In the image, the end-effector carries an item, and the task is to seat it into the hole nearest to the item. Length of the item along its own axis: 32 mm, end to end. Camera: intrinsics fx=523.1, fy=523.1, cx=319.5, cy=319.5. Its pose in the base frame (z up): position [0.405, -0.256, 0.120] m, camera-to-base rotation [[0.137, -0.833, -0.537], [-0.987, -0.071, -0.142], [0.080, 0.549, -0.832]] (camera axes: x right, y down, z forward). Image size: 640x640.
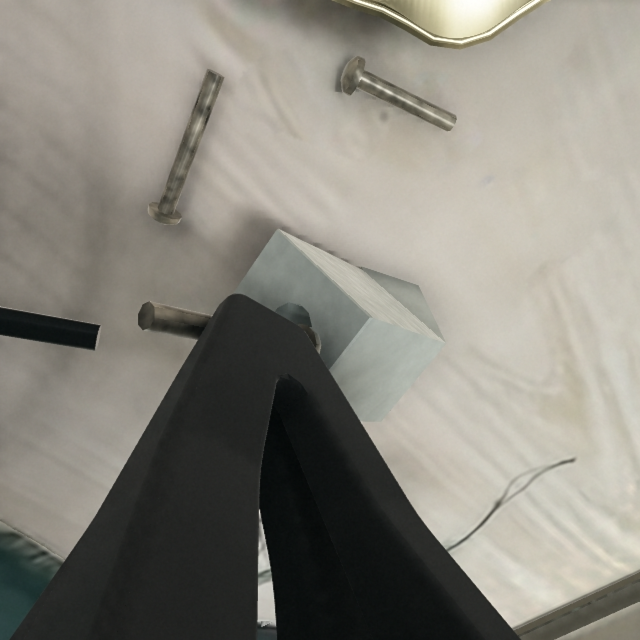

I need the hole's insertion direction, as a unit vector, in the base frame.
[-0.50, -0.68, -0.54]
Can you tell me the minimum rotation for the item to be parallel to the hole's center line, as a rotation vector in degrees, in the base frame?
[3, 0, -2]
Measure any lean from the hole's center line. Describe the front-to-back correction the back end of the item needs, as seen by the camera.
Leaning toward the camera
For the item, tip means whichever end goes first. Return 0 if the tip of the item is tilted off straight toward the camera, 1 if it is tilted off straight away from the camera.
0
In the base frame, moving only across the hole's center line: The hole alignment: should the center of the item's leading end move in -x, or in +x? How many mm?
0 mm
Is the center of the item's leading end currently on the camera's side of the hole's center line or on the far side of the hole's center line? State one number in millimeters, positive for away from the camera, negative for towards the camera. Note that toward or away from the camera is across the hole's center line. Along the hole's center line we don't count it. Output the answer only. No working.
-8
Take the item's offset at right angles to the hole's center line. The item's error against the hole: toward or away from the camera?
Toward
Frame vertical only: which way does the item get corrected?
Toward the top
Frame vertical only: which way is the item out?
Toward the bottom
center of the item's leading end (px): (307, 347)
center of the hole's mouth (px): (288, 329)
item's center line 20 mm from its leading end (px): (220, 330)
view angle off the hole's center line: 39°
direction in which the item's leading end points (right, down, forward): [0.61, 0.17, 0.77]
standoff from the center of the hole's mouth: 4 mm
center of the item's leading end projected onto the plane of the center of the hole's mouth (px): (321, 350)
